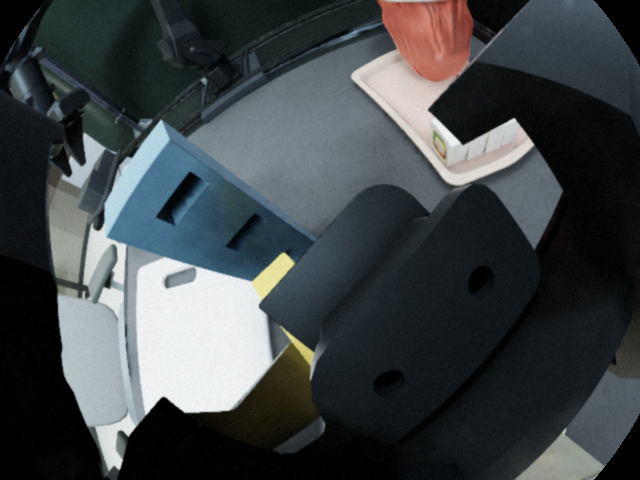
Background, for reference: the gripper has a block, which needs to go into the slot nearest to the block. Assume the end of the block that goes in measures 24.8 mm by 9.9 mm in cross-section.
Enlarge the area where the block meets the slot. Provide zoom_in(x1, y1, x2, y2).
zoom_in(180, 190, 300, 310)
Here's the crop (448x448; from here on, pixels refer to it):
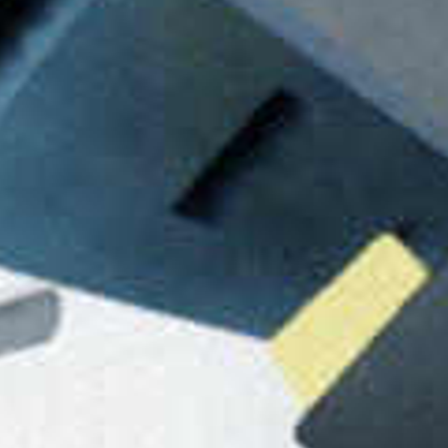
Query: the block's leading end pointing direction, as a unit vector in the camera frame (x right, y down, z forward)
[-0.60, -0.58, 0.55]
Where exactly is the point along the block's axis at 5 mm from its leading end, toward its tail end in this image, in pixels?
(358, 322)
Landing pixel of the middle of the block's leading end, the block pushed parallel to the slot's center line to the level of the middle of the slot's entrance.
(244, 162)
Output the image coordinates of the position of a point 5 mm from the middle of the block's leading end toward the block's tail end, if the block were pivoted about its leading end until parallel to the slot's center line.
(358, 324)
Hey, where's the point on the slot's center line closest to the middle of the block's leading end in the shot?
(343, 299)
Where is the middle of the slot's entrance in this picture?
(246, 161)
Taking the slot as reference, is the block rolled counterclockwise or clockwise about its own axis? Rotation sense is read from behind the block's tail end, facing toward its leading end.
Clockwise
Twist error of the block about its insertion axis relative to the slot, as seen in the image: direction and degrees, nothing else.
clockwise 10°
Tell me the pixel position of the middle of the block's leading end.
(341, 300)
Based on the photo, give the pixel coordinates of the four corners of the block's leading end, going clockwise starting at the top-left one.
(262, 344), (388, 228), (416, 257), (297, 366)
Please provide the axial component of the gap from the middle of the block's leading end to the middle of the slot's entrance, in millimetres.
31.8 mm
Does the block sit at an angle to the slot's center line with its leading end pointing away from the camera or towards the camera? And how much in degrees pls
Away, 6°
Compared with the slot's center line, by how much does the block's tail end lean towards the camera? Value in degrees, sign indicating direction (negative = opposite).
6
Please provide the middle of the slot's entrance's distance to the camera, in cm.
15.6 cm
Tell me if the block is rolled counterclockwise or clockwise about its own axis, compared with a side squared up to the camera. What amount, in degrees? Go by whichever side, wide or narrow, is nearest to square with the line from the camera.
Counterclockwise, 9°
